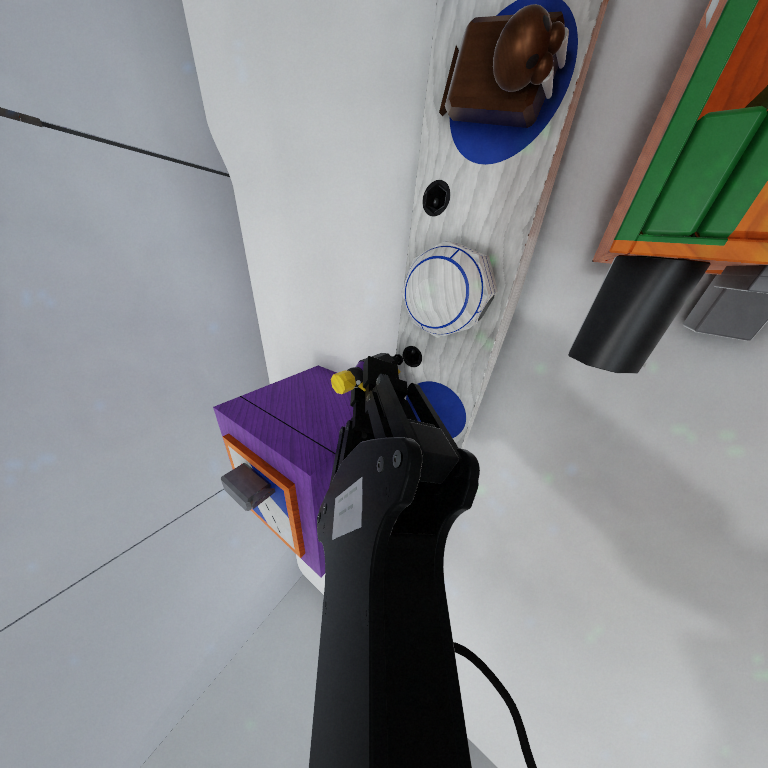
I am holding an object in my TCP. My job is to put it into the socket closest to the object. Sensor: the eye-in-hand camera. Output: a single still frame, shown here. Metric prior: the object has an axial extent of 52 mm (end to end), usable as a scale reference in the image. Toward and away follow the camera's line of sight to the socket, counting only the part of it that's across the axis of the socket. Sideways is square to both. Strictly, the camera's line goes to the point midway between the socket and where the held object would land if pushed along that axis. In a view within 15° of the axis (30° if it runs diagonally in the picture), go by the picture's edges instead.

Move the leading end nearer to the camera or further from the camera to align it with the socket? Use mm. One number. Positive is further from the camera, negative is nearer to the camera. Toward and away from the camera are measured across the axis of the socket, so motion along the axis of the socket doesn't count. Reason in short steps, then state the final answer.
Leading end at [400, 358], socket at [412, 356]
Gap along the axis ≈ 1.3 mm
Pushed straight in, it lands at [401, 358]
Its miss has a component of 10.2 px further from the camera
Scale that way ≈ 1.32 px/mm
Offset = 10.2 / 1.32 = 7.7 mm
=> -7.7

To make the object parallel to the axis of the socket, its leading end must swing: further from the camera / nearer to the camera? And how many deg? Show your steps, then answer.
Leading end at [400, 358]
50 mm back along its center line: [339, 383]
If it were straight, that would be at [348, 387]
The difference has a component of 6.0 px further from the camera
At about 1.32 px/mm, that's 6.0 / 1.32 = 4.5 mm
Its rear end leans asin(4.5 / 50) = 5° that way, so its leading end points nearer to the camera
=> 5 deg further

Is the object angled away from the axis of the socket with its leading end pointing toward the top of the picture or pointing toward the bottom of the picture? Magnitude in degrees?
4 deg down

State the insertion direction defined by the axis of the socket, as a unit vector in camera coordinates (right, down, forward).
[0.56, -0.36, 0.75]

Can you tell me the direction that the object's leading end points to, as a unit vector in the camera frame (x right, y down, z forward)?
[0.65, -0.32, 0.69]

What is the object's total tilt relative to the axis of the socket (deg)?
7
